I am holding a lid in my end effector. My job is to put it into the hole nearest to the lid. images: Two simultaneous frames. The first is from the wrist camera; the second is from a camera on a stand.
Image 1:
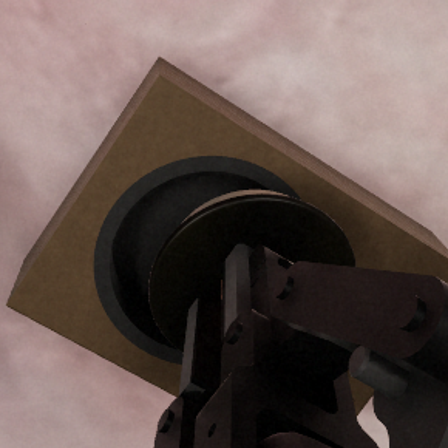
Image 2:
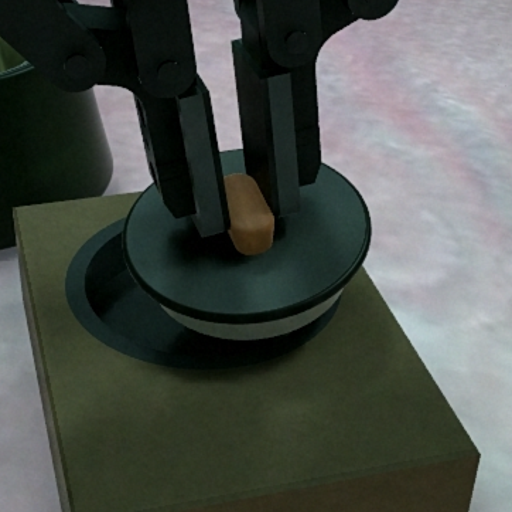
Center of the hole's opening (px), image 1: [208, 264]
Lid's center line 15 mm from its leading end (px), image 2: [244, 221]
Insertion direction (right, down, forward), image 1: [-0.10, -0.22, 0.97]
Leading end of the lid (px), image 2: [248, 266]
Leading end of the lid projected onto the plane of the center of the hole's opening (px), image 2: [248, 288]
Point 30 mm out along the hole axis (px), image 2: [204, 175]
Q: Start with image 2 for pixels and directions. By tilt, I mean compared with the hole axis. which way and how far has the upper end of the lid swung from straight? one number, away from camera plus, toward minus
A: -9°
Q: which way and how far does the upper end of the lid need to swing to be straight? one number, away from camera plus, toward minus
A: +9°
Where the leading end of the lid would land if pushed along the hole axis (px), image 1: [245, 250]
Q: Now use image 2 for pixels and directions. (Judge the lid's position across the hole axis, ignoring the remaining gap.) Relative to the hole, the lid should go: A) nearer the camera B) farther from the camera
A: B
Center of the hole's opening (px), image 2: [203, 277]
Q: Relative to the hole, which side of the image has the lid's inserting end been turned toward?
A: Right
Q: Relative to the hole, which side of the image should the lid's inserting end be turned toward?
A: Left
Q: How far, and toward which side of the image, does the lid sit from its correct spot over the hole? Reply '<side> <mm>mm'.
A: right 11.2mm
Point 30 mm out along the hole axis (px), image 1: [216, 314]
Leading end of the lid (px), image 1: [247, 260]
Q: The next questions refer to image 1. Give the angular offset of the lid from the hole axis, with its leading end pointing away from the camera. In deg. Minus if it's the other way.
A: -10
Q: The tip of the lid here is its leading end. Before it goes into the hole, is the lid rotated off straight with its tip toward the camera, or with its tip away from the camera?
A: It's rotated with its tip toward the camera.
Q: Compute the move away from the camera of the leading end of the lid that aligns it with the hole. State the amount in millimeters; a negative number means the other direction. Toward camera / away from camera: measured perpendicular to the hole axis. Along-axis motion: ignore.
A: 1.9
